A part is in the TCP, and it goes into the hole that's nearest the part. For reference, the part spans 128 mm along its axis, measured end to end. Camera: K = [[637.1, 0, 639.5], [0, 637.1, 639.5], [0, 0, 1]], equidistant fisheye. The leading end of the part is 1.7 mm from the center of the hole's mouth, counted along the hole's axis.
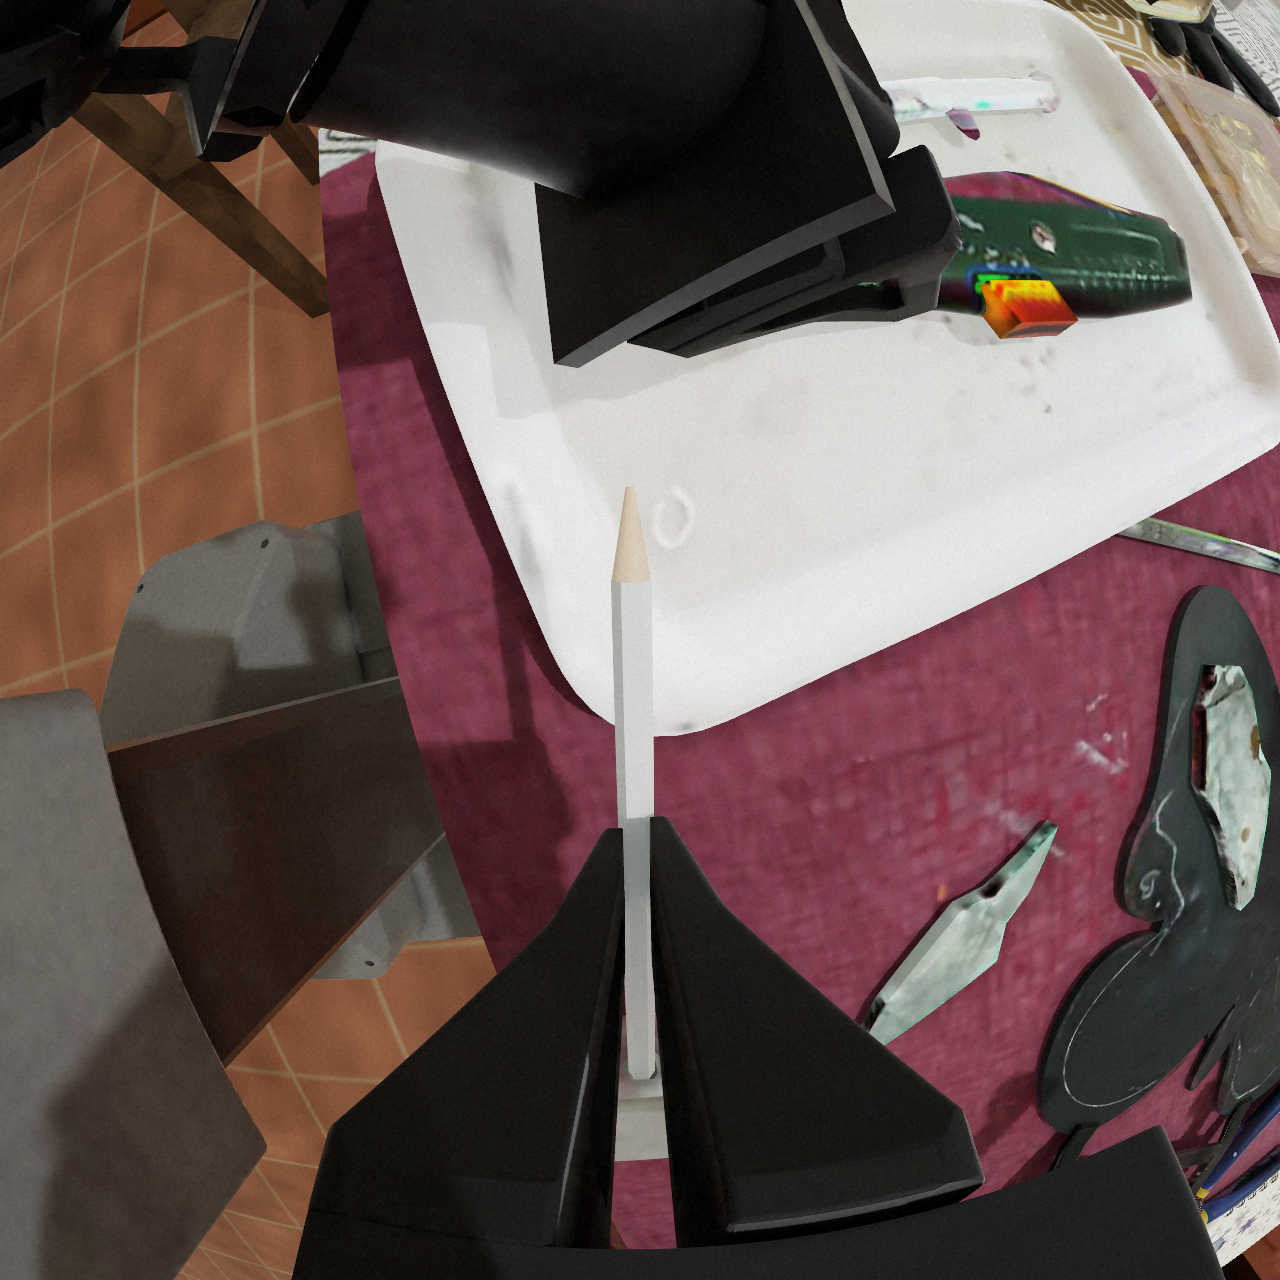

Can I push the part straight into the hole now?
Not yet. Tilt the part's tail end 7 deg left, pivoting on its leading end. Shift the part 3 mm away from the camera. Then guide it straight in.
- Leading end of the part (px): (641, 1070)
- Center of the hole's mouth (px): (642, 1064)
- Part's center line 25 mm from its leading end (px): (640, 1004)
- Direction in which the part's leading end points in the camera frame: [0.02, 0.97, 0.26]
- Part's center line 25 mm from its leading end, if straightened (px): (626, 1006)
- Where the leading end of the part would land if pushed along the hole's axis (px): (642, 1074)
